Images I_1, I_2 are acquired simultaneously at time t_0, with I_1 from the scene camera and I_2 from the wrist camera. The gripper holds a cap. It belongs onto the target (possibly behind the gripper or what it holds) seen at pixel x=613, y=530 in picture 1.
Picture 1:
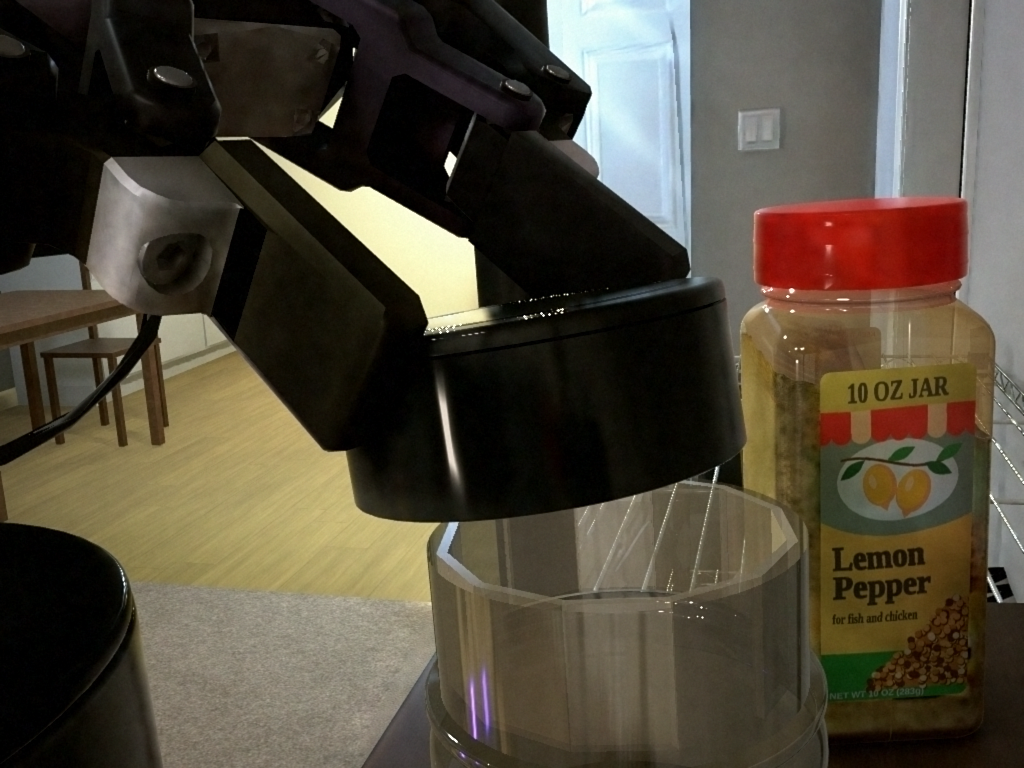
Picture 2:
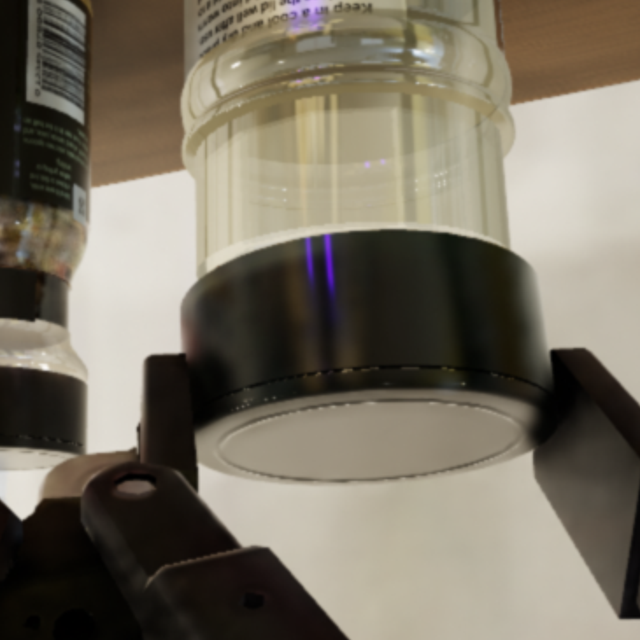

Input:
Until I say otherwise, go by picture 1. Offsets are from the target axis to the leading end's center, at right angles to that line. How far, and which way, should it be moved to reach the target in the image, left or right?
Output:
8 mm right
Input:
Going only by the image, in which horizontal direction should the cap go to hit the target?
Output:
Rightward
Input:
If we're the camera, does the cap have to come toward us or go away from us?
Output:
toward us
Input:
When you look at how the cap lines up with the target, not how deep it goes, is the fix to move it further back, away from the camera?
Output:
No
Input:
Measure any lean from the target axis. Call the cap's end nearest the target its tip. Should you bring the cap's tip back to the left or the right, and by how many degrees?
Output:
The left, 6°
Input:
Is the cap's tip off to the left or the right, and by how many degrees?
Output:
The right, 6°
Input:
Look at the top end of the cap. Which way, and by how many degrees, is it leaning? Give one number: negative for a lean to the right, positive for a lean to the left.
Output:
+6°
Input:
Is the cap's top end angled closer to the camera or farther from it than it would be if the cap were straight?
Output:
It's angled farther from the camera.
